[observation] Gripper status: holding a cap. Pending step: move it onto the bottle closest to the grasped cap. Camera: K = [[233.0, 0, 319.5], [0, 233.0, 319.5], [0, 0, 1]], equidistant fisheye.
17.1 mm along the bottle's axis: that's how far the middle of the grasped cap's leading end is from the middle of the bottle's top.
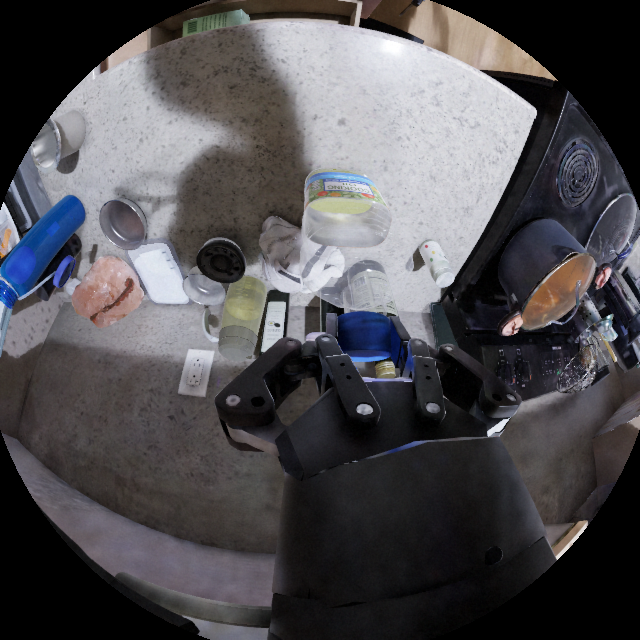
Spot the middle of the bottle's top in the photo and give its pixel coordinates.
(366, 314)
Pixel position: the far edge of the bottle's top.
(367, 326)
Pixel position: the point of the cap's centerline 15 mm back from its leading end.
(361, 341)
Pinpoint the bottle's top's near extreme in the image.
(364, 301)
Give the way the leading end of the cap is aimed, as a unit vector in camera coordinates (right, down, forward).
[0.05, -0.93, 0.35]
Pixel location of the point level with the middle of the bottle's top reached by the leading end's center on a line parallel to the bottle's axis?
(358, 303)
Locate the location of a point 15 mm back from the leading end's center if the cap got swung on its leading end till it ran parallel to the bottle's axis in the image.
(363, 339)
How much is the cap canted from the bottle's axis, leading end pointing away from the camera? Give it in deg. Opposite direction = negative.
-14
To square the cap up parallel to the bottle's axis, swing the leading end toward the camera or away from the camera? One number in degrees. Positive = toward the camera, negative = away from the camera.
-14
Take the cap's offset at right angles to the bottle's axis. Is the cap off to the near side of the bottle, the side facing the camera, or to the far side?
near
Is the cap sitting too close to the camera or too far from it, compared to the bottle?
Too close
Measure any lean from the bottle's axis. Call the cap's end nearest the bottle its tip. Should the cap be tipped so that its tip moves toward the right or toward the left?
Its tip should move toward the left.
